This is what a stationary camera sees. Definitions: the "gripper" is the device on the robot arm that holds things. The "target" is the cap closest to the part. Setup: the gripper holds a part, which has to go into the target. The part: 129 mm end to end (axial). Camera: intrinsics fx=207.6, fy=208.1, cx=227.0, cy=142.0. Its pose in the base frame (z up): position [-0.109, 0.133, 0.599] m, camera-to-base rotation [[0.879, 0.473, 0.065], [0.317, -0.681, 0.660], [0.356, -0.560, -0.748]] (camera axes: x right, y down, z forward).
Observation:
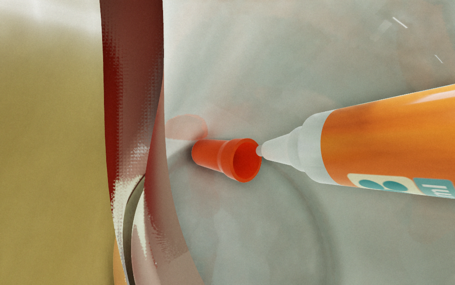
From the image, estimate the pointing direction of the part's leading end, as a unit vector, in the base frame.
[-0.33, 0.38, -0.86]
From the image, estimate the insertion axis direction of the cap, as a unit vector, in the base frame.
[-0.54, 0.36, -0.76]
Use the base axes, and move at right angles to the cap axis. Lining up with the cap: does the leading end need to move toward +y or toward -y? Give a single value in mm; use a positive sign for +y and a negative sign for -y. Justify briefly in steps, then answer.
Move toward the bottom of the picture ≈ 3.9 mm, along [0.32, -0.75, -0.58]
Move further from the camera ≈ -2.4 mm, along [0.78, 0.56, -0.29]
y: 3.9 × -0.75 + -2.4 × 0.56 = -4.3 mm
So: -4.3
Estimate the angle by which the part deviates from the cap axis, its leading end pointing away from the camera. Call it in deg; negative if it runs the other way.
+12
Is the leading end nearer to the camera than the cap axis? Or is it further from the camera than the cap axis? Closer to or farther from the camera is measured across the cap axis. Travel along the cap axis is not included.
Further
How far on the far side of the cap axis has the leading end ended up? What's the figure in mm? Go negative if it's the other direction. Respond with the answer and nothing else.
+2.4
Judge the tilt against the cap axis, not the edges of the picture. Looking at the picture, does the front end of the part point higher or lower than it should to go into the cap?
lower
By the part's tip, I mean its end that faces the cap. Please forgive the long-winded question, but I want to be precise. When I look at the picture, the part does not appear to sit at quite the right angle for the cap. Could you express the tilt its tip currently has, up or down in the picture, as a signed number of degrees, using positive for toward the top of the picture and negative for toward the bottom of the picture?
-6°
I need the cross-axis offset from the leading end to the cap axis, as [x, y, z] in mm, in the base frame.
[-0.6, -4.2, -1.6]
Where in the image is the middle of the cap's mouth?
[247, 160]
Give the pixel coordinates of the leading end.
[258, 150]
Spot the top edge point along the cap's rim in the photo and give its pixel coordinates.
[249, 142]
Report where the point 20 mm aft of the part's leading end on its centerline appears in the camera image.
[306, 148]
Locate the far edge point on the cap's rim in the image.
[259, 162]
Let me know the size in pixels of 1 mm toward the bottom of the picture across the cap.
2.9
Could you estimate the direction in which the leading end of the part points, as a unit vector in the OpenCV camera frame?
[-0.48, 0.06, 0.87]
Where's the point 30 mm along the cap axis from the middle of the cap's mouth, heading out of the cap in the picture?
[338, 178]
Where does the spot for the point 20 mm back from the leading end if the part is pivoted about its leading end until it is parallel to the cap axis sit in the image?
[314, 158]
